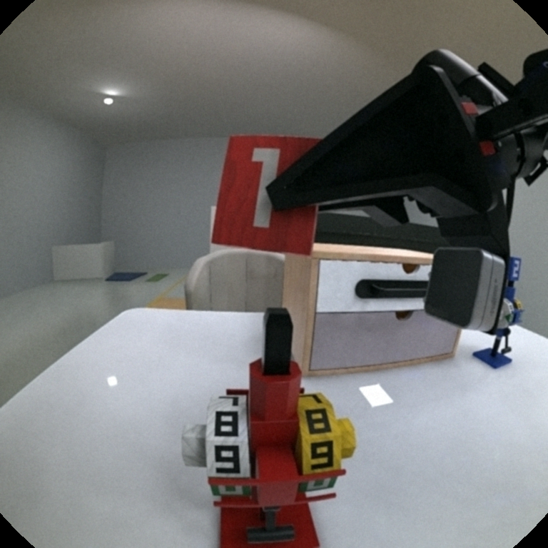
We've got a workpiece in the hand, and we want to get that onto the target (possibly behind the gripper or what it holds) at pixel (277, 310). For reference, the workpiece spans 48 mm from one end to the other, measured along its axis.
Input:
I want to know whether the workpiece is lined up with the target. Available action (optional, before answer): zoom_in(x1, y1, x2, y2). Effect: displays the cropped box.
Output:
zoom_in(170, 160, 350, 340)
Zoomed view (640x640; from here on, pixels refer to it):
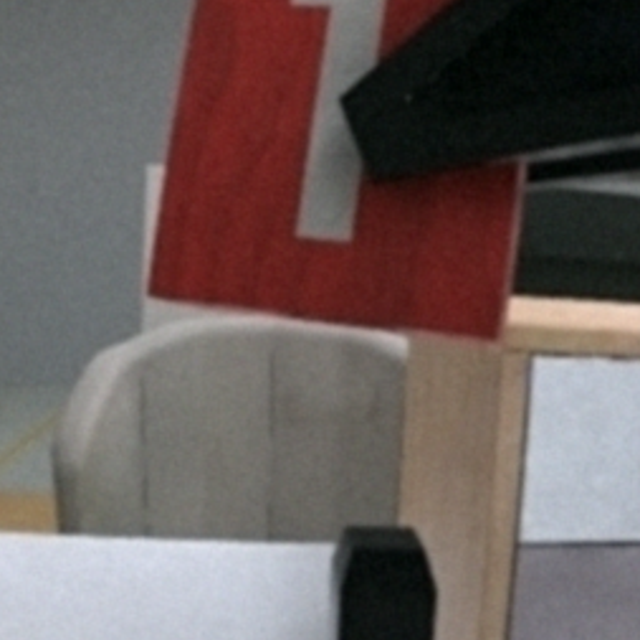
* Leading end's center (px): (331, 322)
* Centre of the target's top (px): (383, 535)
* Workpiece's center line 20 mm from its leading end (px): (354, 156)
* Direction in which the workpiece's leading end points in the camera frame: [-0.13, 0.99, 0.05]
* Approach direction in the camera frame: [-0.04, 0.98, 0.17]
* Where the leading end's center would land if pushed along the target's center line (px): (324, 532)
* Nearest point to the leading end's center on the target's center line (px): (393, 325)
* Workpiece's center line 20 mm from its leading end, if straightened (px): (339, 152)
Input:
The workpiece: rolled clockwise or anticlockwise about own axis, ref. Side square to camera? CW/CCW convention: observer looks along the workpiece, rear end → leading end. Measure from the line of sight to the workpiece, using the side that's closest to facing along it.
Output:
Clockwise
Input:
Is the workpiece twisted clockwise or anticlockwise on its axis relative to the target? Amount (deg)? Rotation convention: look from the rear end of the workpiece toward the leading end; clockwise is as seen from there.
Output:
13° clockwise
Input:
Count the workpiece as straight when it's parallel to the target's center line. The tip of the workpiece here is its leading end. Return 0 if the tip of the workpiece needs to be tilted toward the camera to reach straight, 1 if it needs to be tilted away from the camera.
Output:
1
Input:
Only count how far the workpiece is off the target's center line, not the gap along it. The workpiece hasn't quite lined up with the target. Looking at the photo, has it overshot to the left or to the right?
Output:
It has overshot to the left.
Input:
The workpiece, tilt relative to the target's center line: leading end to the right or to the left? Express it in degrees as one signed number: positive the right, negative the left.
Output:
-5
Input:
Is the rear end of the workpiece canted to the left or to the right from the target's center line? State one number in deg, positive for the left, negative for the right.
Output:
-5
